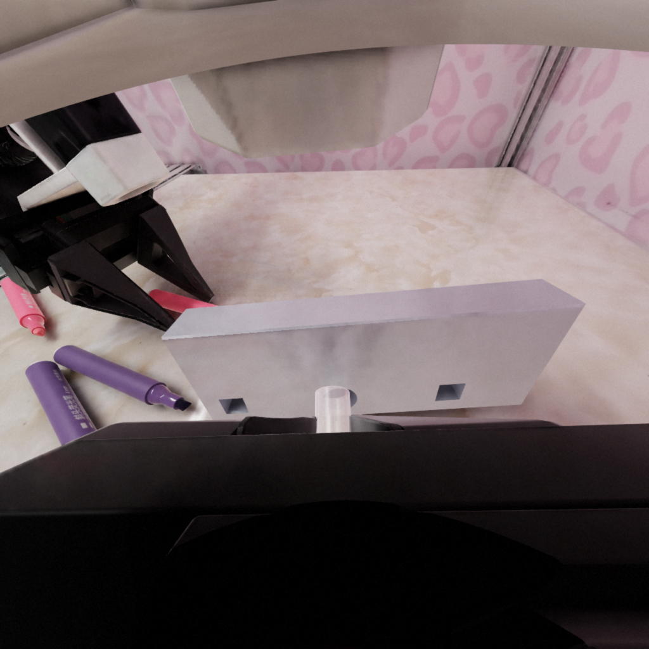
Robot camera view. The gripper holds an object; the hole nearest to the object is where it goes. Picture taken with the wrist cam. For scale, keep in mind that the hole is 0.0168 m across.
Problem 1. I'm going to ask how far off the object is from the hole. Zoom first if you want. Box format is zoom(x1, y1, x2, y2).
zoom(270, 310, 390, 430)
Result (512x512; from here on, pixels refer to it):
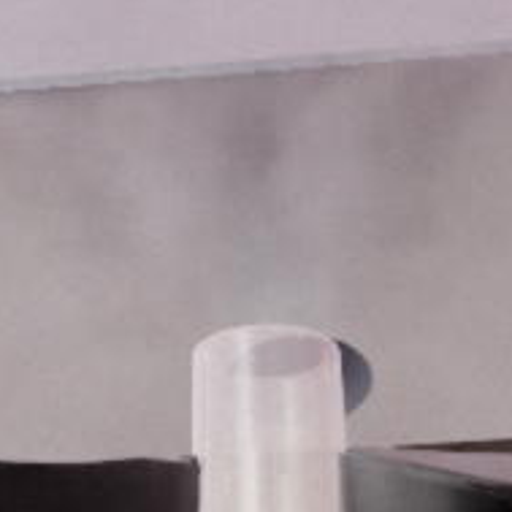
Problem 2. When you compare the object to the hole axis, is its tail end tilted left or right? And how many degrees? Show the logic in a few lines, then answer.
Leading end at x=266, y=354
10 mm back along its center line: x=269, y=453
If it were straight, that would be at x=270, y=440
The difference has a component of 2.0 px left
At about 10.45 px/mm, that's 2.0 / 10.45 = 0.2 mm
Its tail end leans asin(0.2 / 10) = 1° that way, so its leading end points right
=> 1 deg left
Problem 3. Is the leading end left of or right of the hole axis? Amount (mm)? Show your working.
Leading end at x=266, y=354, hole at x=298, y=383
Gap along the axis ≈ 5.1 mm
Pushed straight in, it lands at x=264, y=315
Its miss has a component of 29.9 px left
Scale that way ≈ 9.07 px/mm
Offset = 29.9 / 9.07 = 3.3 mm
=> 3.3 mm left
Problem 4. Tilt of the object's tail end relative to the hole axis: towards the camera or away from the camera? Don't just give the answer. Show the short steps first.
Leading end at x=266, y=354
10 mm back along its center line: x=269, y=453
If it were straight, that would be at x=270, y=440
The difference has a component of 16.8 px away from the camera
At about 6.17 px/mm, that's 16.8 / 6.17 = 2.7 mm
Its tail end leans asin(2.7 / 10) = 16° that way, so its leading end points towards the camera
=> away
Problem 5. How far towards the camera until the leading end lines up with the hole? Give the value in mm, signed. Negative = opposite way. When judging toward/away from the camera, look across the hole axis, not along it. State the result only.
-11.8
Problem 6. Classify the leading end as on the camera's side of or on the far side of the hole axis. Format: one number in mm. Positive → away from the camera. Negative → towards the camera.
-11.8
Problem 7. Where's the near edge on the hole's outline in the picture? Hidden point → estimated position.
x=296, y=334
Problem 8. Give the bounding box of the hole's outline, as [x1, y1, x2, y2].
[225, 334, 372, 427]
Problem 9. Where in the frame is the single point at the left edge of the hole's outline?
x=224, y=386
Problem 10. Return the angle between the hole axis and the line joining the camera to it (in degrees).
53
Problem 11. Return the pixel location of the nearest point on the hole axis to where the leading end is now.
x=301, y=422
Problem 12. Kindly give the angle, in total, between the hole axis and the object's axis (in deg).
16
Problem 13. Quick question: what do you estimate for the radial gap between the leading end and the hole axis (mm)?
12.3
